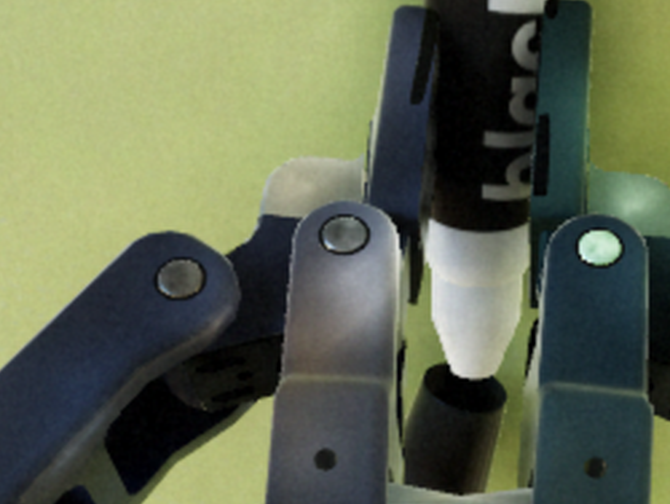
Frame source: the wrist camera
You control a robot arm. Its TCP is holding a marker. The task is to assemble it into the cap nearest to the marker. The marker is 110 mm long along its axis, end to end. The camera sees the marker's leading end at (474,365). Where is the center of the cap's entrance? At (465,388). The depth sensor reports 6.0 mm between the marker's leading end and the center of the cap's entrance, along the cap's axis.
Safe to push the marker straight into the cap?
No. Tilt the marker's back end 12.7 degrees right and 2.6 degrees to the far side, pivoting on its leading end. Move the marker 2.1 mm to the far side. Then slide it straight in.

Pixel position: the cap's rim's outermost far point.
(471,367)

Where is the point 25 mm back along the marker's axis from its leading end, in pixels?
(479,228)

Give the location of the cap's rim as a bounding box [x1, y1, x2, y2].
[423, 364, 505, 413]

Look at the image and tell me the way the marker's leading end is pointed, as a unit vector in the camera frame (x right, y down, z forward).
[-0.06, 0.82, 0.57]

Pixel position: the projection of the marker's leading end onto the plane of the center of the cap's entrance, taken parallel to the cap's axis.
(464,395)

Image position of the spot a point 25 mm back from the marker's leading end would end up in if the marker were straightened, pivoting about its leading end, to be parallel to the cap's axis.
(515,233)

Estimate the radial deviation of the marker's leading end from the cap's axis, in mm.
2.1 mm
